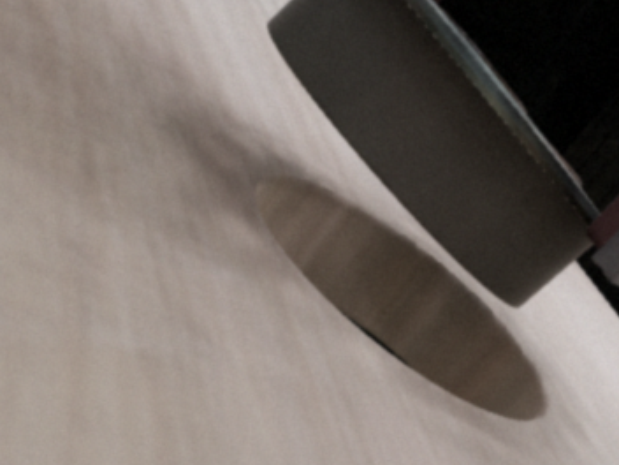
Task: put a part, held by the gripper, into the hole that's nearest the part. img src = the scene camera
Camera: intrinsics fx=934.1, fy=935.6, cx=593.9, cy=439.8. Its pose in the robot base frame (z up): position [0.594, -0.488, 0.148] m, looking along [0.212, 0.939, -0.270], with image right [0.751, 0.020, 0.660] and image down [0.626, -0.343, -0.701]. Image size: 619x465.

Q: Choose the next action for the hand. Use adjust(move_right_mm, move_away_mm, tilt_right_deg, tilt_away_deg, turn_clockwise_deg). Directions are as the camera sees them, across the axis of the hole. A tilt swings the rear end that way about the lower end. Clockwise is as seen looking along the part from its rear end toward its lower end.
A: adjust(10.3, 2.1, -9, -6, 0)
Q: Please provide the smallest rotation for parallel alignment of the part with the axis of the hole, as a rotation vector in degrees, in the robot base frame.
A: [6, -9, 0]
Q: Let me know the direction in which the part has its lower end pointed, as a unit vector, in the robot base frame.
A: [-0.15, -0.11, -0.98]
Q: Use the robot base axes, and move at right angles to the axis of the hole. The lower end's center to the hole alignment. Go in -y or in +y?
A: +y
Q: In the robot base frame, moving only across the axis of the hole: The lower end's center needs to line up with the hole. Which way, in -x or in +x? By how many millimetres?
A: 10 mm +x
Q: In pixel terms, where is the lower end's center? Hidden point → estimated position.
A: x=402, y=173
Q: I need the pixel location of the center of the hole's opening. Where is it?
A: x=414, y=295
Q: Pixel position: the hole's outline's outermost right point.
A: x=548, y=402
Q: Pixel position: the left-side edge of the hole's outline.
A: x=266, y=177
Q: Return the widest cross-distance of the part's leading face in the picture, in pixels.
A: 381
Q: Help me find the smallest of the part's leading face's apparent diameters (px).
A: 38
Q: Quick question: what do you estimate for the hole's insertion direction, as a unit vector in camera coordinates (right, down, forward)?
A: [-0.66, 0.70, 0.27]
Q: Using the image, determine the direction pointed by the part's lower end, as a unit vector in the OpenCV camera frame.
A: [-0.77, 0.63, 0.13]
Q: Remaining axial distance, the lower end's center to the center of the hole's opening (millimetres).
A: 12 mm
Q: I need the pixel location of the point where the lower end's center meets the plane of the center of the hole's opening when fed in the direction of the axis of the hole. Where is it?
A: x=345, y=246
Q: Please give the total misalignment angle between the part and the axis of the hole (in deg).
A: 10.7
